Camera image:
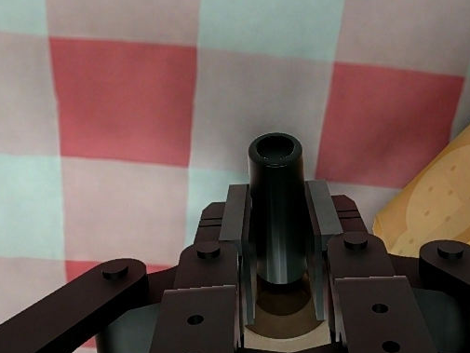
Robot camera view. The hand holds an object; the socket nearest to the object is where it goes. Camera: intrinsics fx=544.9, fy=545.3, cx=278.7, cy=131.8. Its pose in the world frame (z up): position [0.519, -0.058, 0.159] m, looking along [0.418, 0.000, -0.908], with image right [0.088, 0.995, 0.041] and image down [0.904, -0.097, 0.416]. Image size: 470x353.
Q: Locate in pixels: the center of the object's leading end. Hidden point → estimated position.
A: (281, 262)
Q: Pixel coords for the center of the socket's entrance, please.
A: (282, 288)
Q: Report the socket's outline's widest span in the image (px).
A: 60 px
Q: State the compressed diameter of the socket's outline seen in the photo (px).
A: 52 px
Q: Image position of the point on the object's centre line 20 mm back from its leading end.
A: (278, 214)
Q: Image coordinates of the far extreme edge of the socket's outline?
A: (280, 263)
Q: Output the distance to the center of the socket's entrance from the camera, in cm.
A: 17.0 cm
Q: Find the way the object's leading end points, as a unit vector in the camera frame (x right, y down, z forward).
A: [0.04, 0.81, 0.59]
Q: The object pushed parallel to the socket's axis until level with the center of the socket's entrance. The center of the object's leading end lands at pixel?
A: (282, 275)
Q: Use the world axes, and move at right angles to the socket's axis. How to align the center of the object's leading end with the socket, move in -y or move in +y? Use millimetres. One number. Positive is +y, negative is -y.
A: -0.3
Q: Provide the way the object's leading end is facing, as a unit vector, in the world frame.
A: [0.98, -0.04, -0.20]
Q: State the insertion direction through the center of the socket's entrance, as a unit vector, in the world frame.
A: [0.96, -0.03, -0.27]
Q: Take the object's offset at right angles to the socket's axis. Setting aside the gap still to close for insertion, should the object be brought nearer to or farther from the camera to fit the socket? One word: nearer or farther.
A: nearer
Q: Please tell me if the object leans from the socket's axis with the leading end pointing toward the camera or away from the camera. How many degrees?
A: toward, 4.5 degrees
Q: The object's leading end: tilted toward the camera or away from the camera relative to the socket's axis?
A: toward
